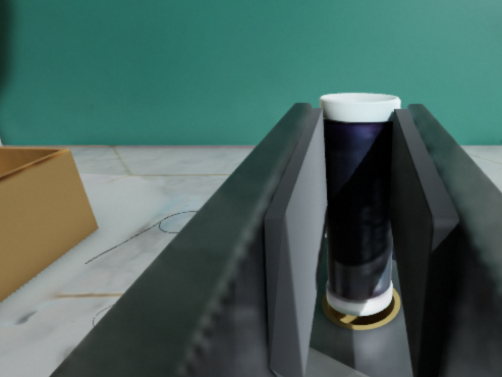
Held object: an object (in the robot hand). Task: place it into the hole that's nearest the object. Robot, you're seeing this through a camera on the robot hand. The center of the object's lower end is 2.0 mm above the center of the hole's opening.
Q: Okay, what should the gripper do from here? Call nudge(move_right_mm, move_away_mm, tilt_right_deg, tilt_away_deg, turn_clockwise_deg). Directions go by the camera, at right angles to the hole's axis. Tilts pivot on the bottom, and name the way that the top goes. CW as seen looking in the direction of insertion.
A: nudge(0.5, 0.2, 0, -4, 0)
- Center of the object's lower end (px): [359, 296]
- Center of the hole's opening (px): [361, 300]
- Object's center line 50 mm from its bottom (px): [360, 127]
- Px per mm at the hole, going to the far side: 2.2
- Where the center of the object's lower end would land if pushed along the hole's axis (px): [359, 301]
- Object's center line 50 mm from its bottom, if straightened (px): [359, 130]
